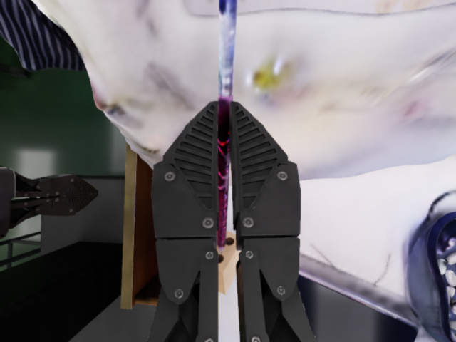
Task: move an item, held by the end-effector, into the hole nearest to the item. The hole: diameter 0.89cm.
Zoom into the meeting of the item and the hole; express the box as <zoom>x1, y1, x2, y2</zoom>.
<zoom>160, 200, 260, 300</zoom>
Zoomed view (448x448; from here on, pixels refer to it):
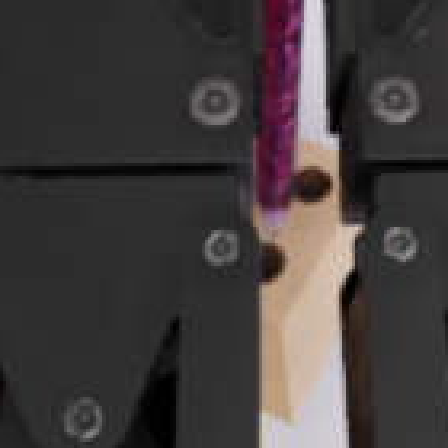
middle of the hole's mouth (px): (261, 262)
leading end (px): (273, 238)
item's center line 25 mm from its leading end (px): (275, 164)
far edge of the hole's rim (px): (259, 244)
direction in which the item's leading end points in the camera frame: [-0.03, 0.80, 0.60]
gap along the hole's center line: 1.0 mm
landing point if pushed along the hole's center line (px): (274, 241)
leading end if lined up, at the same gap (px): (261, 259)
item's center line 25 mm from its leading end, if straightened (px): (264, 159)

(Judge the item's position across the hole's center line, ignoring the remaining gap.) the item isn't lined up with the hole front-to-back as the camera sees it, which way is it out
back, away from the camera

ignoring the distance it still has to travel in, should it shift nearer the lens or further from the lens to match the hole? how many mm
nearer the lens, 4.7 mm

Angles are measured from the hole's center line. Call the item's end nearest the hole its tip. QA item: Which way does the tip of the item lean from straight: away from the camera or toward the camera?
The tip leans 3.1° away from the camera.

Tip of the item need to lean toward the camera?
Yes
